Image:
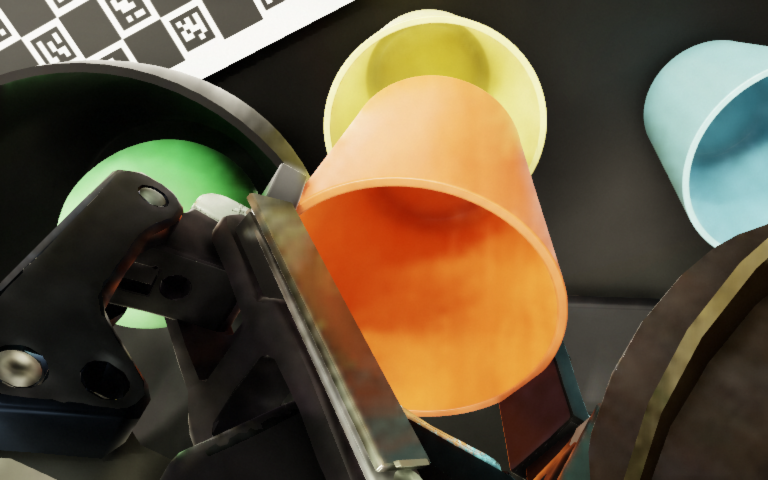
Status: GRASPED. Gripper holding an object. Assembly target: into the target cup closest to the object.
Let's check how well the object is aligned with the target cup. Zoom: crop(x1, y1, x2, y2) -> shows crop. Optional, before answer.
crop(260, 0, 680, 420)
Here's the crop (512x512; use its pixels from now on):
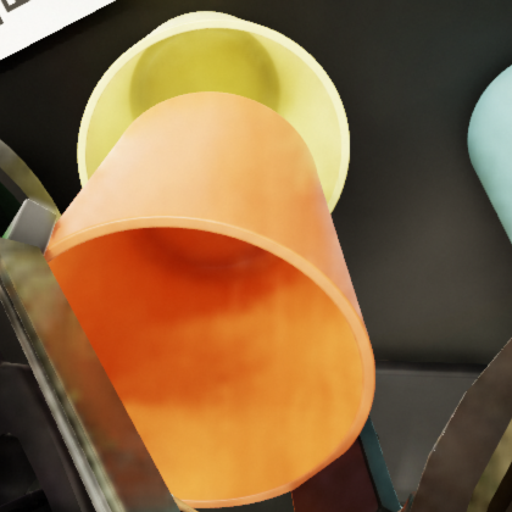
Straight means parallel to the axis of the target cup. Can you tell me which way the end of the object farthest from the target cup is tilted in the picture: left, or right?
Left
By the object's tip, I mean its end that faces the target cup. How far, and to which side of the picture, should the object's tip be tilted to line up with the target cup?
9° to the left
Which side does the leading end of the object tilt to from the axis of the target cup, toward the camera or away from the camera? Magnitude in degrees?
Toward, 8 degrees
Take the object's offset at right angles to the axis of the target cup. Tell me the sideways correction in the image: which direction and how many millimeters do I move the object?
Right, 1 mm
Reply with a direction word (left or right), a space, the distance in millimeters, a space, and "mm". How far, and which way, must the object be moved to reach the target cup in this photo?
right 1 mm
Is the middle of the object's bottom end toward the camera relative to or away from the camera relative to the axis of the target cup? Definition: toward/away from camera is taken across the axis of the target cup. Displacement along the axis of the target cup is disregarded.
Away
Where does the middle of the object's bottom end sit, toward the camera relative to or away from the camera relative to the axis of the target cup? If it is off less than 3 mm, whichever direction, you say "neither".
Away
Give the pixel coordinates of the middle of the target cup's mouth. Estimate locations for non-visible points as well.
(213, 159)
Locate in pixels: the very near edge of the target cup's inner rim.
(196, 29)
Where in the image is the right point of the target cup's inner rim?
(341, 141)
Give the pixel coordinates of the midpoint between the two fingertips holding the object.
(179, 319)
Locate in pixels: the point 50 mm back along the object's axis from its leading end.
(193, 293)
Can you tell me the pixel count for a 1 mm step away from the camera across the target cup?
3.4
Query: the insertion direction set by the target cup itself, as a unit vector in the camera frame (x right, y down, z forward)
[0.02, -0.45, 0.89]
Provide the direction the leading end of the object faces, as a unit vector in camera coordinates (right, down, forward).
[0.14, -0.59, 0.80]
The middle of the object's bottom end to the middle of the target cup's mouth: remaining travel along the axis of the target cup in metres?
0.011 m
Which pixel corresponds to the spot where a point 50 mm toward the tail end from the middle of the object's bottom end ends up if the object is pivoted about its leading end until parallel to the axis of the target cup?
(221, 263)
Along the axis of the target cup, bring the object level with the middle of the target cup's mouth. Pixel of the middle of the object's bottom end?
(210, 174)
